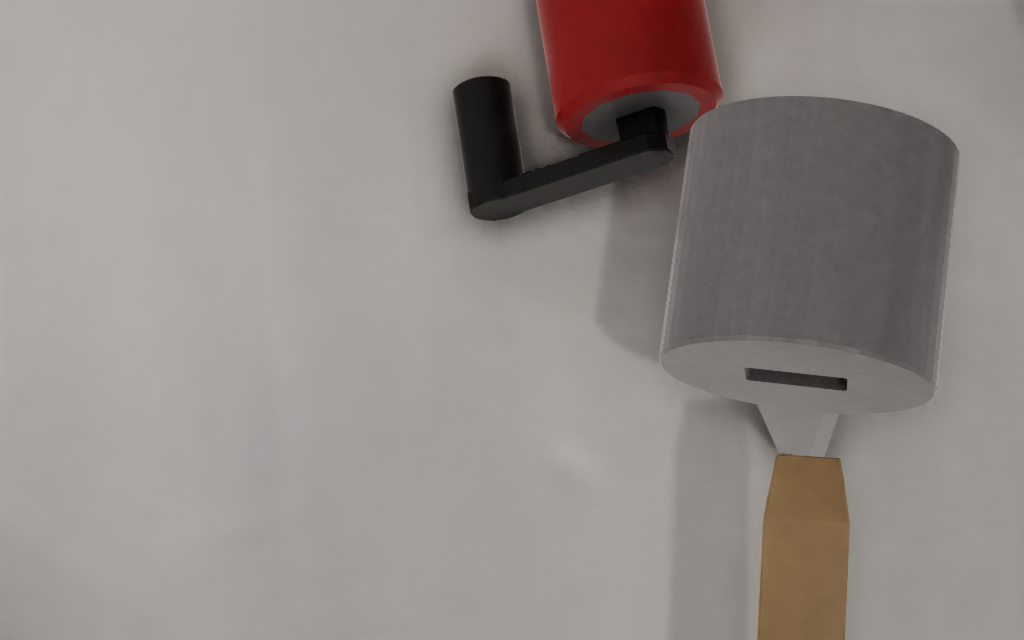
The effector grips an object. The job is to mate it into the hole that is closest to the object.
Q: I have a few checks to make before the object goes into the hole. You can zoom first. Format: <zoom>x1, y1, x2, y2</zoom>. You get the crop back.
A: <zoom>580, 260, 960, 640</zoom>
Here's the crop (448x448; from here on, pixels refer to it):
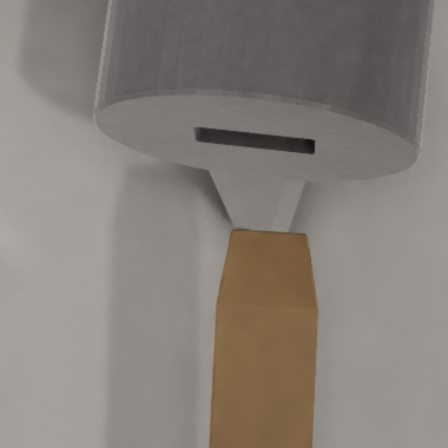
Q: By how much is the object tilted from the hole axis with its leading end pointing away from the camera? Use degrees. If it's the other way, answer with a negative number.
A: -8
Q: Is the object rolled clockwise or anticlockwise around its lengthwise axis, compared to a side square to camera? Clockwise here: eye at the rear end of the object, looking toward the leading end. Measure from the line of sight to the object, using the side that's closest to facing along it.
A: clockwise
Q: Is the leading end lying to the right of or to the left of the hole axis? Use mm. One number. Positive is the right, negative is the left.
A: 3
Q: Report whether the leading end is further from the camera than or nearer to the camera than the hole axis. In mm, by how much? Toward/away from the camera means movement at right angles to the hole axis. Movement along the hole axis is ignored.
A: nearer, 5 mm
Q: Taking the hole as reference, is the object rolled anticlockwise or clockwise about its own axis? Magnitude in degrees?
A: clockwise, 6°
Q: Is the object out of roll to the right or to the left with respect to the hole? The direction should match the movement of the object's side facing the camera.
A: right
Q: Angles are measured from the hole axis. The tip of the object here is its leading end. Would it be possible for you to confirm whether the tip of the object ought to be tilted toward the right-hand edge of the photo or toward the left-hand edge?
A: It ought to be tilted toward the right-hand edge.
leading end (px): (269, 231)
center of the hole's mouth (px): (254, 140)
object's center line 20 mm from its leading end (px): (261, 400)
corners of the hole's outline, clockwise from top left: (193, 126), (315, 139), (314, 154), (195, 141)
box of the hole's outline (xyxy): [193, 126, 315, 154]
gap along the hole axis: 12 mm
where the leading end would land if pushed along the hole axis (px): (280, 134)
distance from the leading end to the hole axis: 6 mm
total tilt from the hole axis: 9°
